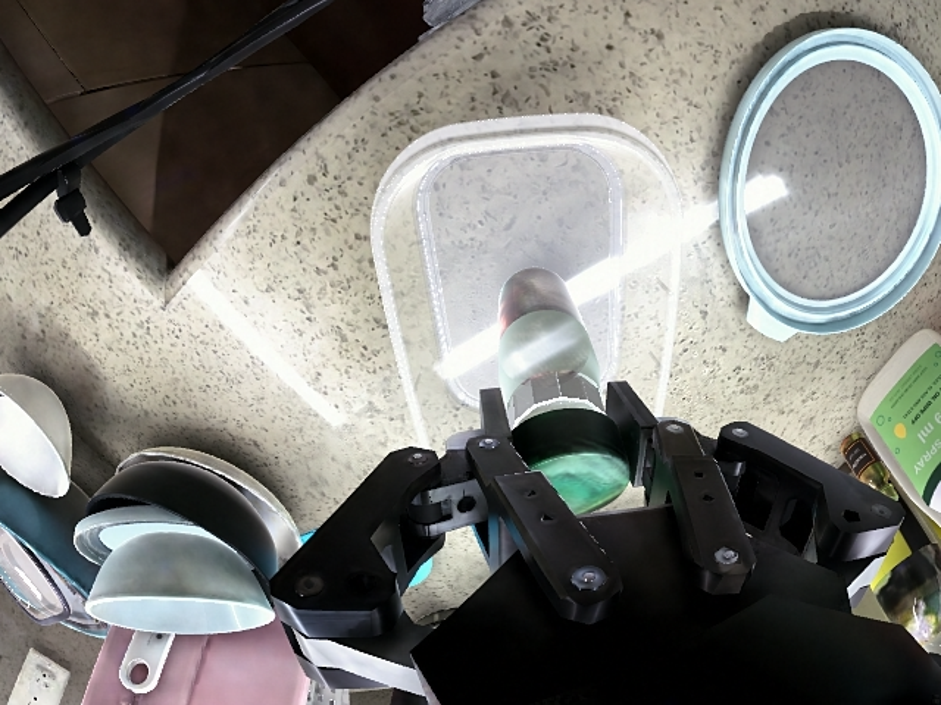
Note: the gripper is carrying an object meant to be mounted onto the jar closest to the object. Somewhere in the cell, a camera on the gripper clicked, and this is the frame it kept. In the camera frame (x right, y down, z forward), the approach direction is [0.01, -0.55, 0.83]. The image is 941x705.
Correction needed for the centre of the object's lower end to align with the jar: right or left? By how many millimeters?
right, 1 mm
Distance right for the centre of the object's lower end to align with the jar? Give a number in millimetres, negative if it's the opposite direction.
1
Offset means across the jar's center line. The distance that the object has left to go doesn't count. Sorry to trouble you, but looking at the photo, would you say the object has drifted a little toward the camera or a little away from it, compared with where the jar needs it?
toward
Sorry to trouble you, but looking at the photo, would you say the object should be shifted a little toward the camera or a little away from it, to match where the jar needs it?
away
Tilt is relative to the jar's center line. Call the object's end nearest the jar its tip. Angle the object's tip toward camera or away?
away
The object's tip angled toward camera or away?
toward
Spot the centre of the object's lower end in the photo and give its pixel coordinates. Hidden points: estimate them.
(560, 447)
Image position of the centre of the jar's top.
(560, 436)
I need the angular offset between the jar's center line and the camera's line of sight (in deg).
44°
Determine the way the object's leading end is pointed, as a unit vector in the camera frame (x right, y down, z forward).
[-0.04, -0.67, 0.74]
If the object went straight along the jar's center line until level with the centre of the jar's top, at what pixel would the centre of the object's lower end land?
(557, 430)
